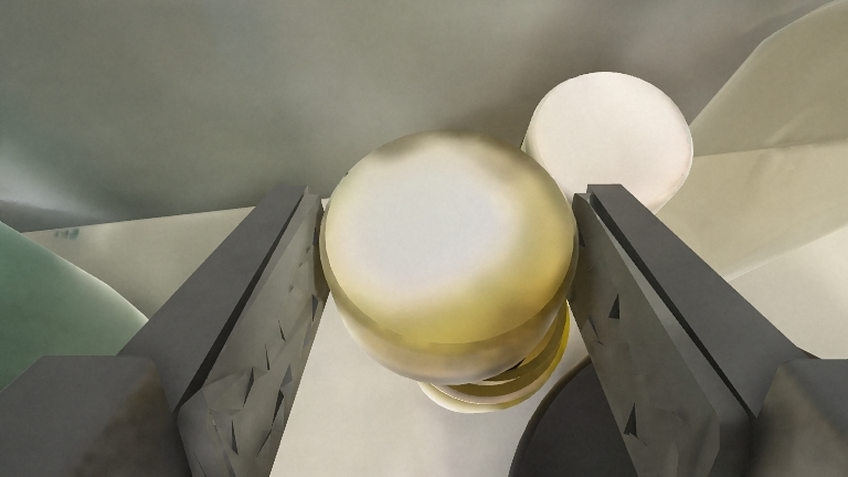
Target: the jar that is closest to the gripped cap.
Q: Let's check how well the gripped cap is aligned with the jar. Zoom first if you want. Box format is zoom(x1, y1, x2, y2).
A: zoom(250, 107, 620, 477)
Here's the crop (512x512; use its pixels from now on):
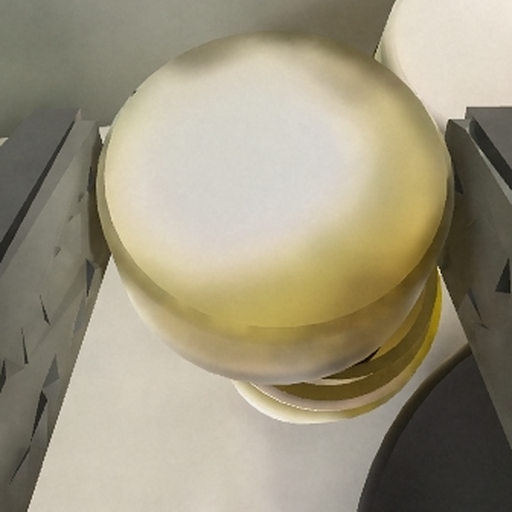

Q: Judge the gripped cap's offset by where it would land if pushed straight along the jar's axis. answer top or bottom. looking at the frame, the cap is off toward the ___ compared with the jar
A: top

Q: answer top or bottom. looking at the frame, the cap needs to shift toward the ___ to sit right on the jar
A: bottom

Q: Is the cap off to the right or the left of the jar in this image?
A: The left

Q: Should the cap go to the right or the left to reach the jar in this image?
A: The right

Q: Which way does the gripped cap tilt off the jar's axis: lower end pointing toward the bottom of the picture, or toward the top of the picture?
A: Down

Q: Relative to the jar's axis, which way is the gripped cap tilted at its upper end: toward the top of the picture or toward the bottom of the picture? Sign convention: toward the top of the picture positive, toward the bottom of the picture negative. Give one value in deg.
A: 10
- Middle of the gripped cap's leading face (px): (271, 232)
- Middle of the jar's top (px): (331, 270)
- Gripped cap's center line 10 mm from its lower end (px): (273, 185)
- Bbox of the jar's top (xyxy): [227, 171, 438, 378]
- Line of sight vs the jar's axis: 13°
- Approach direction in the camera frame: [0.03, 0.33, 0.94]

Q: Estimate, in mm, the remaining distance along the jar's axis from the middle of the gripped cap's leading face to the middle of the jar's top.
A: Hard to tell from nearly end-on: about 6 to 17 mm. A side view would settle it.
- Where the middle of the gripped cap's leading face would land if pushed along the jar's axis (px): (269, 264)
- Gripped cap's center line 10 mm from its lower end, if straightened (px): (272, 203)
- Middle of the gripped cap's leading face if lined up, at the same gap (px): (345, 238)
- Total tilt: 10°
